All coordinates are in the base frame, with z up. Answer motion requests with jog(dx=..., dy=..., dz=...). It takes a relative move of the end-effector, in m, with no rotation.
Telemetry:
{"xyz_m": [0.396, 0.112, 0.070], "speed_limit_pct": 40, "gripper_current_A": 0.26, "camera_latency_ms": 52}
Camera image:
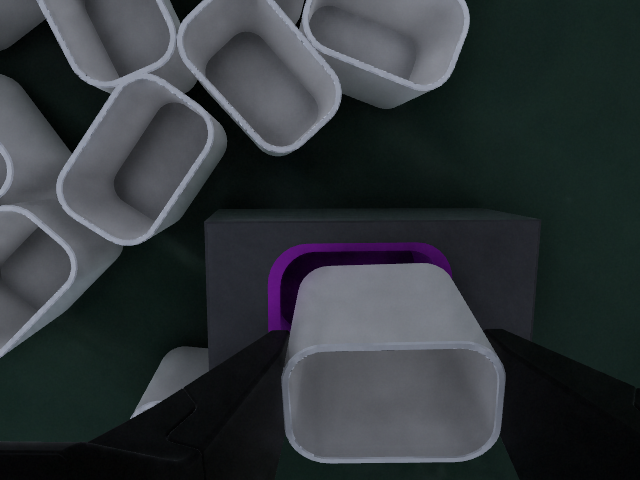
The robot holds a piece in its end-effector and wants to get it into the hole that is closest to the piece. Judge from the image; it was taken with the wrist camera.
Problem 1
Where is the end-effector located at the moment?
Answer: [0.396, 0.112, 0.070]
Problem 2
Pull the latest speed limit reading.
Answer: 40%
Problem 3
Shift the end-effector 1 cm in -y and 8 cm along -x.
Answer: jog(dx=-0.080, dy=-0.010, dz=0.000)
